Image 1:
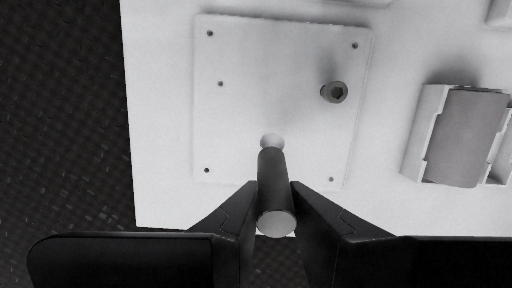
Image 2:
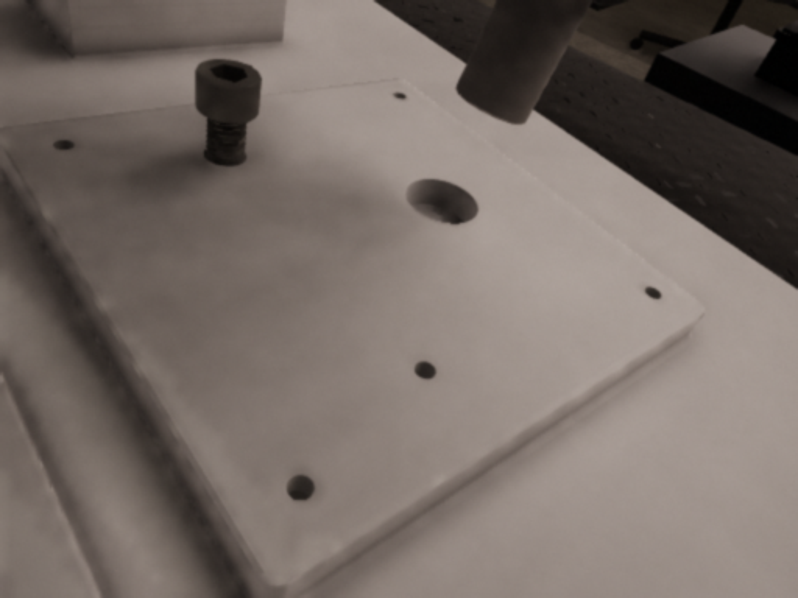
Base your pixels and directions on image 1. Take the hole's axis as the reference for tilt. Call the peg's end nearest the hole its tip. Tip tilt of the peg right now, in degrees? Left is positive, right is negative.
-4°
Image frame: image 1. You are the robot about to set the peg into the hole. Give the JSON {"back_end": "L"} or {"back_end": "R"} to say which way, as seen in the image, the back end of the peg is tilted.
{"back_end": "L"}
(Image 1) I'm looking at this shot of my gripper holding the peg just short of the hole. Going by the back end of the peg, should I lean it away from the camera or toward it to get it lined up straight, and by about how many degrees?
Toward the camera, 13°
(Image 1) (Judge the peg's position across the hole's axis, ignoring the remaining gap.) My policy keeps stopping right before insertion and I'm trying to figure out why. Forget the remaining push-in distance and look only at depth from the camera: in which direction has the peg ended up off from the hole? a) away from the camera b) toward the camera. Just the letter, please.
a
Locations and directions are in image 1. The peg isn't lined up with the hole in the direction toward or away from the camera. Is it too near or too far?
Too far
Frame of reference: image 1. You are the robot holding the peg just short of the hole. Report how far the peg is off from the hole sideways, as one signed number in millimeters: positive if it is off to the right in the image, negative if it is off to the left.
-3 mm
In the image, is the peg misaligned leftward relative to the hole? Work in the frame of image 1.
Yes
